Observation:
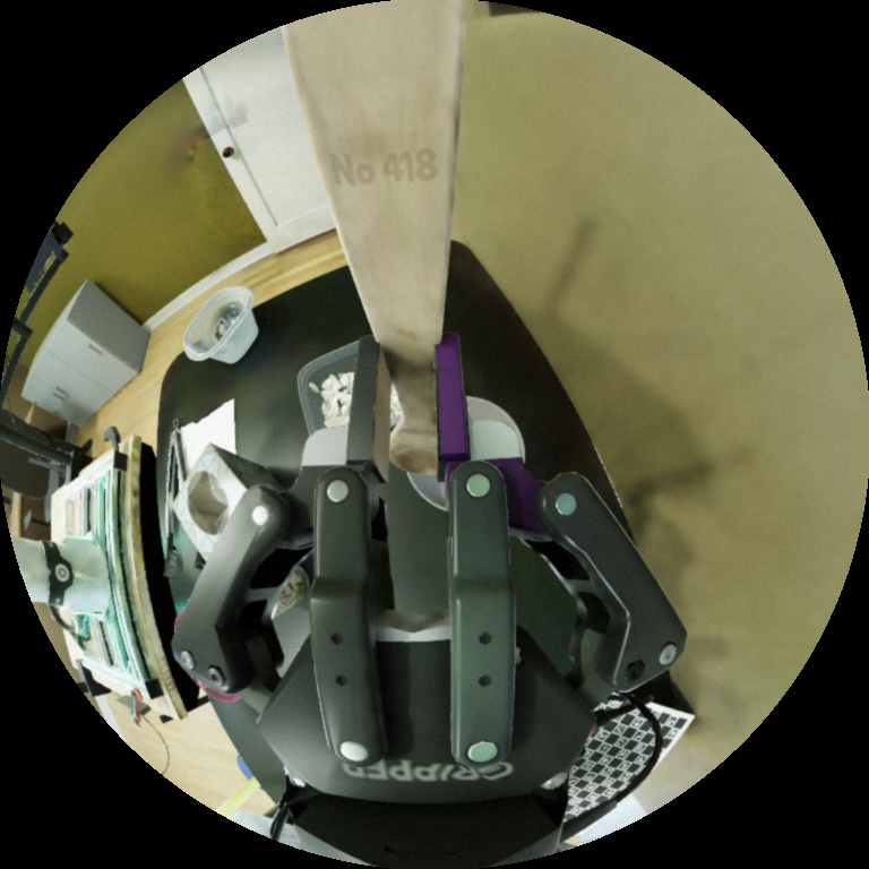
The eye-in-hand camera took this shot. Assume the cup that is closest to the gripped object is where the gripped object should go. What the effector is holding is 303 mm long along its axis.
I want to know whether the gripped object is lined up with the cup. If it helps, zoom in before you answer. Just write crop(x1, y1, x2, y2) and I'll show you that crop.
crop(280, 280, 630, 630)
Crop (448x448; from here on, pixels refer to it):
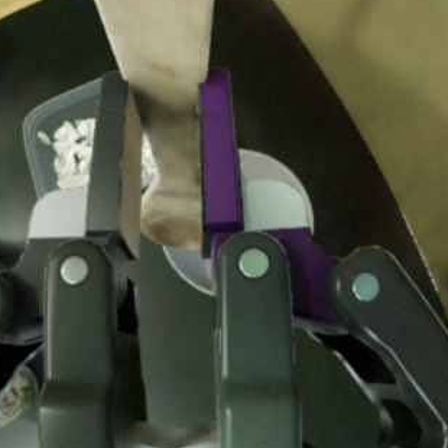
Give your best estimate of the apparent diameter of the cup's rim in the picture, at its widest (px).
149
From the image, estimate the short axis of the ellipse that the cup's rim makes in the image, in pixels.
143
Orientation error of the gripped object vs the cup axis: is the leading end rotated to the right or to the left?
Left
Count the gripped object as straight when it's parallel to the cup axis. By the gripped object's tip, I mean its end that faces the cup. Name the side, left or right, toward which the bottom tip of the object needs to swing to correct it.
right
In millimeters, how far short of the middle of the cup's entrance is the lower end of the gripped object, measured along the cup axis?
Unclear at this size: probably 0 to 20 mm. A closer look would settle it.
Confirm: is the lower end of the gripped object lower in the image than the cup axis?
Yes
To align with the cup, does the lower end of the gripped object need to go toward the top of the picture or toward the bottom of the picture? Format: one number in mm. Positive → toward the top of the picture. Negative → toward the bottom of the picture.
15.5
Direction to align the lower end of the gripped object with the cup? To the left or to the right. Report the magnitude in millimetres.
31.9 mm right
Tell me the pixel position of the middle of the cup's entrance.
[236, 220]
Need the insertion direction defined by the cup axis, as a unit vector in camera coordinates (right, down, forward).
[0.07, 0.32, 0.95]
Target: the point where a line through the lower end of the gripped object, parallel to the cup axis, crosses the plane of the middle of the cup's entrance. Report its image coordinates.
[185, 245]
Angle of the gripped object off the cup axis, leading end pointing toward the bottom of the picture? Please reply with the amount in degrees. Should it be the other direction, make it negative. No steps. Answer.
-1
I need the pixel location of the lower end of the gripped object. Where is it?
[185, 244]
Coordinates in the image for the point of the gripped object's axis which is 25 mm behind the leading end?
[183, 235]
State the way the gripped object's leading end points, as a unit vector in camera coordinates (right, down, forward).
[0.00, 0.31, 0.95]
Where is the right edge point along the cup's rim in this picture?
[311, 218]
